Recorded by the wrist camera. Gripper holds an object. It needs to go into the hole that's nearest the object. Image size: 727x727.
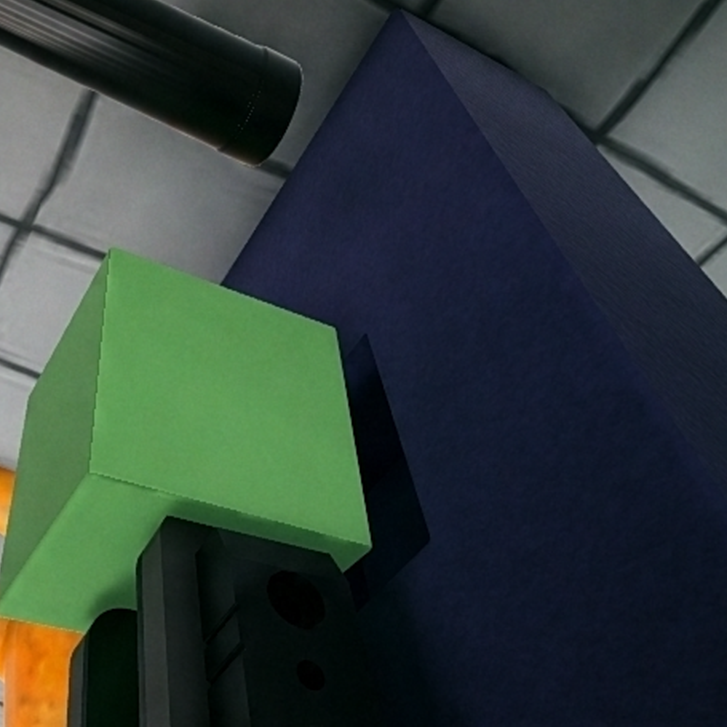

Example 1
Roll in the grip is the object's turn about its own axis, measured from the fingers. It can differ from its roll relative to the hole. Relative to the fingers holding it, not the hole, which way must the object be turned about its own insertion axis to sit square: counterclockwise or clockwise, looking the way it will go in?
Counterclockwise
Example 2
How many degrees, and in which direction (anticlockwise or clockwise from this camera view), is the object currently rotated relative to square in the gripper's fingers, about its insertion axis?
6°, clockwise
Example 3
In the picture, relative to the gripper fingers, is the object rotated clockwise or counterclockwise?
It's rotated clockwise.
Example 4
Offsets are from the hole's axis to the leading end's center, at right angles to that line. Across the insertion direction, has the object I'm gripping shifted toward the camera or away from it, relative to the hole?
It has shifted away from the camera.
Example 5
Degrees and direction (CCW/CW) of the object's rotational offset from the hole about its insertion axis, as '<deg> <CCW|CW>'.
7 CW
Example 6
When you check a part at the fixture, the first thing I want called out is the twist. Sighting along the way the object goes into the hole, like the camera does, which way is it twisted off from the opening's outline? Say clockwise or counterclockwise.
clockwise
